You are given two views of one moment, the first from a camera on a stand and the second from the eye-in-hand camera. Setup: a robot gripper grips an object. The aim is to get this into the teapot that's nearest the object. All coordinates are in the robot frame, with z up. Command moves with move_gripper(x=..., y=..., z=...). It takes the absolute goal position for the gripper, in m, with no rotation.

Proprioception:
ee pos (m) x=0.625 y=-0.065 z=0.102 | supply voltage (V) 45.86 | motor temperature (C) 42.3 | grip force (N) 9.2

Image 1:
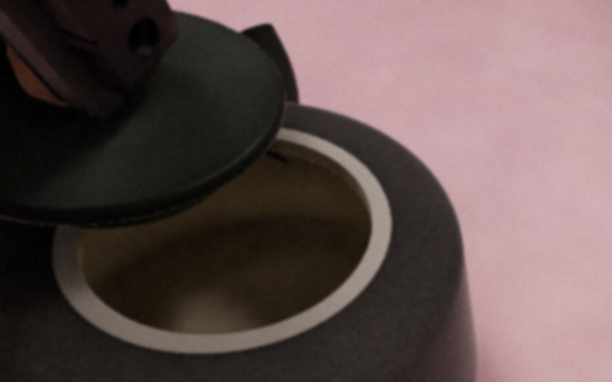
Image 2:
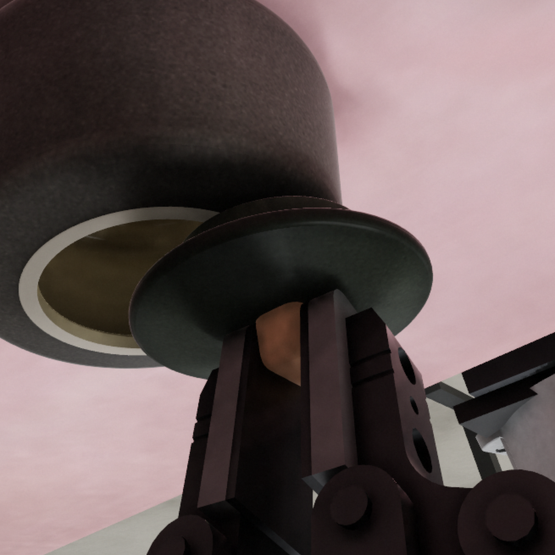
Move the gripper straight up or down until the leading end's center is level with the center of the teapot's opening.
move_gripper(x=0.625, y=-0.065, z=0.100)

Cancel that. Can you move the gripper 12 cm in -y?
move_gripper(x=0.625, y=-0.185, z=0.102)
